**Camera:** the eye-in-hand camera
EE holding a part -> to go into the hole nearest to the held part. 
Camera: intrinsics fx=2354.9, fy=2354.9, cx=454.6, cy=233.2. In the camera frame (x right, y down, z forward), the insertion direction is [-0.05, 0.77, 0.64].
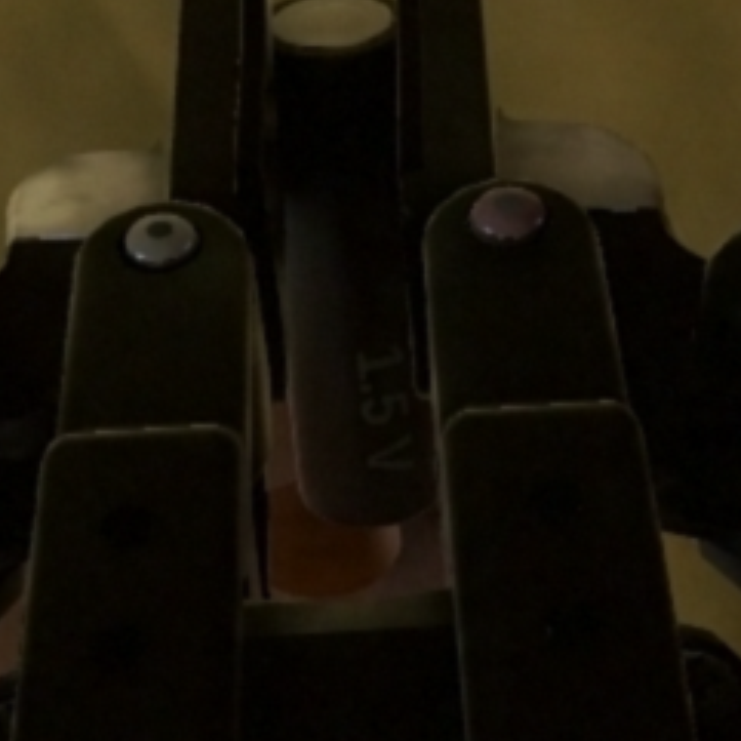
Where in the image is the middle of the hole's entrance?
(319,536)

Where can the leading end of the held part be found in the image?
(374,496)

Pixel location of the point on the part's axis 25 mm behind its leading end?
(354,274)

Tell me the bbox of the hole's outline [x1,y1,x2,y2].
[238, 478, 400, 597]

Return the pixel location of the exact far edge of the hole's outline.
(322,478)

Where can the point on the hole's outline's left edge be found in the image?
(238,534)

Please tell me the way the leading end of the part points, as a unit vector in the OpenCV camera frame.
[0.05, 0.86, 0.51]

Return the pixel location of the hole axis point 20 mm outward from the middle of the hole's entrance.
(322,381)

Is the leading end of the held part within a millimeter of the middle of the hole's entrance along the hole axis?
yes

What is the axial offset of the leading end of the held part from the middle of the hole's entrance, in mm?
0.8

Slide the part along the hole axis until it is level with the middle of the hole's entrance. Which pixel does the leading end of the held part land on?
(374,502)

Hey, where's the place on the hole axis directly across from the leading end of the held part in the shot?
(319,530)

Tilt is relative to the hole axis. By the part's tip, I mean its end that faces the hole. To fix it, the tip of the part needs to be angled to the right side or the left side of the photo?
It needs to be angled to the left side.

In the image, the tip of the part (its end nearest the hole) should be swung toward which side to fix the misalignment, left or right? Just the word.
left

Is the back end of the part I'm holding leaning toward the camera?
No.

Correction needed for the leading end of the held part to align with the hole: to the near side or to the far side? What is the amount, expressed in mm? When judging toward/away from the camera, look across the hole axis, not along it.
4.6 mm to the near side

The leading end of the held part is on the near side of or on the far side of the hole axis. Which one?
far side

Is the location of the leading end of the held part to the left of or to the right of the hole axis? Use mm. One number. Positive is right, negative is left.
5.1

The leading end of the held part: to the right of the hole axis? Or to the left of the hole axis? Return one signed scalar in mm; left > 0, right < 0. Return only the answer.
-5.1
